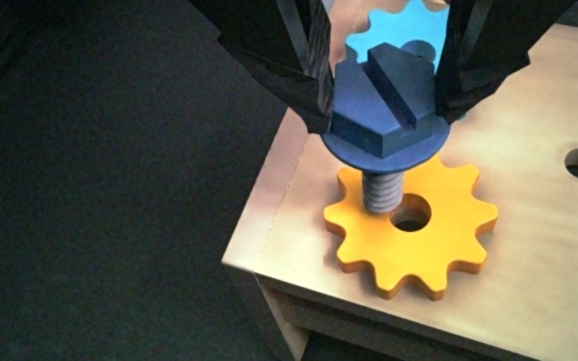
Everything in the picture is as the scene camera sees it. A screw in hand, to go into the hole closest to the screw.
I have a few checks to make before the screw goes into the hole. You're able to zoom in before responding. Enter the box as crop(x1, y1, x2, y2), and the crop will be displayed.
crop(290, 110, 450, 270)
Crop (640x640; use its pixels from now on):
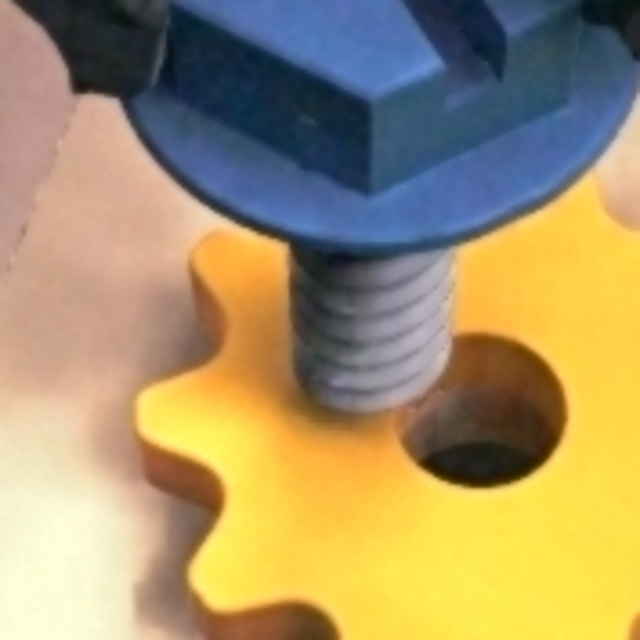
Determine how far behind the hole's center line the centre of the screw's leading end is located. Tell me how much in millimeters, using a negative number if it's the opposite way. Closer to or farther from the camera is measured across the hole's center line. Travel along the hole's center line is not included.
3.2
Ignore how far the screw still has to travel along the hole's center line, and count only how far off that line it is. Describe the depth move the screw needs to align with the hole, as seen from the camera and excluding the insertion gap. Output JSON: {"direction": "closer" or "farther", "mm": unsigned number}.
{"direction": "closer", "mm": 3.2}
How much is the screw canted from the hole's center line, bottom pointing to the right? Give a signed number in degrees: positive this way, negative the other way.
-0.8
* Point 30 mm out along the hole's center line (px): [489, 216]
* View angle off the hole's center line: 26.2 deg
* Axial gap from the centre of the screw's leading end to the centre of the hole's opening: 1.8 mm
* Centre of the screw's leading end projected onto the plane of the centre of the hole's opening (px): [363, 370]
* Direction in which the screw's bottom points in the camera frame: [0.12, 0.48, 0.87]
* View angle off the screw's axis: 27.1 deg
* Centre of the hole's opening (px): [478, 409]
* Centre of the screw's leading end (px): [363, 360]
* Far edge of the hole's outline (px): [478, 333]
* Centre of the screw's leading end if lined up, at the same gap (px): [479, 398]
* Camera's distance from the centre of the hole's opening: 21.5 cm
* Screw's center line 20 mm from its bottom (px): [364, 233]
